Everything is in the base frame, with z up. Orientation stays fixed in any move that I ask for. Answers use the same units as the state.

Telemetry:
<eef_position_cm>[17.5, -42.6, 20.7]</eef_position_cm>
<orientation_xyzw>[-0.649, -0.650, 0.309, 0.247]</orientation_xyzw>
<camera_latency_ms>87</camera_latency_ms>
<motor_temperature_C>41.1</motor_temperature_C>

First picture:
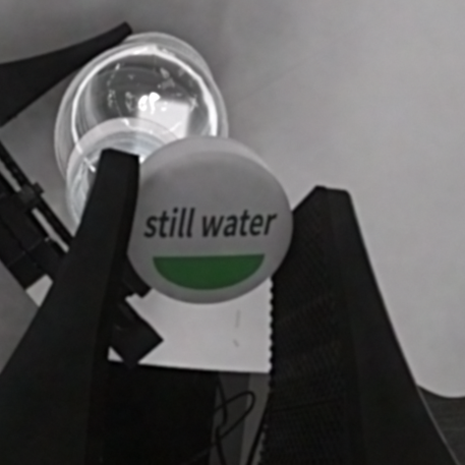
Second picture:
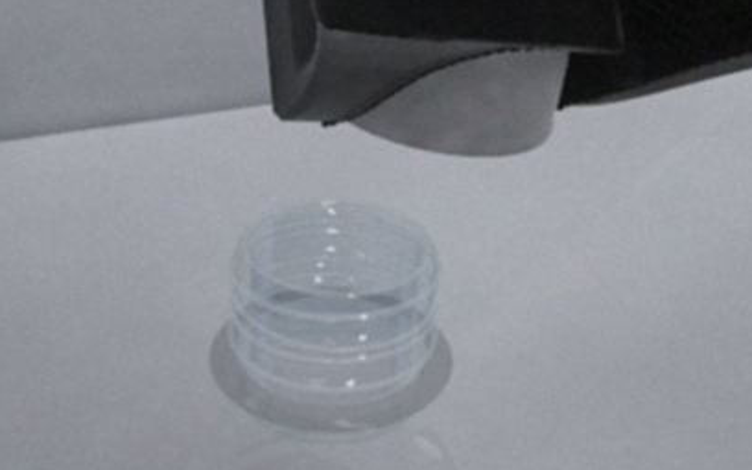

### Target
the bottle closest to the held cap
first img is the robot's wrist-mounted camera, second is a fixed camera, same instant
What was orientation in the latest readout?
[-0.649, -0.650, 0.309, 0.247]
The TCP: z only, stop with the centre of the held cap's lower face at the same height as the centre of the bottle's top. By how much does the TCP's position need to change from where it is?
[0.0, 0.0, -1.5]
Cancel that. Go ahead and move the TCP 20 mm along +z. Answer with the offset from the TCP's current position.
[0.0, 0.0, 2.0]
